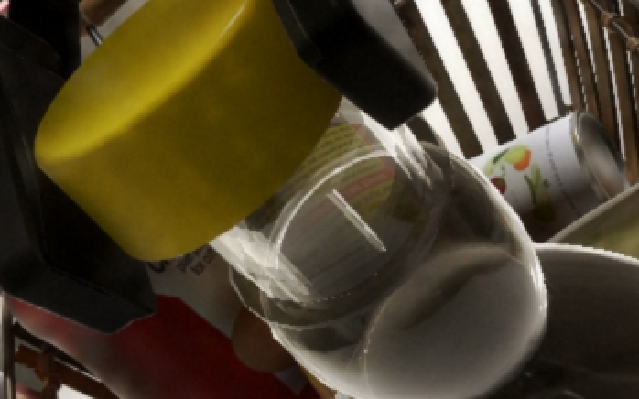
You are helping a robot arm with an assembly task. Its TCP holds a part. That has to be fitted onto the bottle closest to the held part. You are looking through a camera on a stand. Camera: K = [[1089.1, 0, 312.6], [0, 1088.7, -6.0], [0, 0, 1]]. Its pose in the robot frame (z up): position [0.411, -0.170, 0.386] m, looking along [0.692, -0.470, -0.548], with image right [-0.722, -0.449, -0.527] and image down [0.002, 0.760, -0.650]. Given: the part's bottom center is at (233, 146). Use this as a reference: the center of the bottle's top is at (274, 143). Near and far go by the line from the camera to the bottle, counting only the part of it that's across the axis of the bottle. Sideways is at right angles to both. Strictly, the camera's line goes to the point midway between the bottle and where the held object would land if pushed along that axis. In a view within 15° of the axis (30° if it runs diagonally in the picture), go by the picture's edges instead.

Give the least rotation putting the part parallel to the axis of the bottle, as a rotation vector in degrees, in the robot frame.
[-7, -12, 0]

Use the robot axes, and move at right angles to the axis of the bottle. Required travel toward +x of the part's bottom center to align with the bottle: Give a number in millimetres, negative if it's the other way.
4

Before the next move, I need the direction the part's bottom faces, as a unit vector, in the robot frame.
[-0.21, 0.12, -0.97]

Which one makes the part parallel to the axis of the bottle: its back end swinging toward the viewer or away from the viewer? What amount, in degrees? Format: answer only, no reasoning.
toward, 13.7 degrees

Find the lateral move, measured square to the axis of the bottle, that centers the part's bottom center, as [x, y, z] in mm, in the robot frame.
[4.1, -6.1, 0.0]

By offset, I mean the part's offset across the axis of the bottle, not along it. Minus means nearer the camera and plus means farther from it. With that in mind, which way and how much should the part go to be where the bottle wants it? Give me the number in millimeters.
+6 mm

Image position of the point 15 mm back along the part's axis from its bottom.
(149, 57)

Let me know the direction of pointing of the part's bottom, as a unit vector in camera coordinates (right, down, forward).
[0.61, 0.72, 0.33]

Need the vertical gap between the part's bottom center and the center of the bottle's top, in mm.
9 mm

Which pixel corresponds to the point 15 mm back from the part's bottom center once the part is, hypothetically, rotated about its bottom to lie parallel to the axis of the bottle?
(156, 68)

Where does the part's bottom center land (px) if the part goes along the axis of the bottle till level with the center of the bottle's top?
(274, 187)
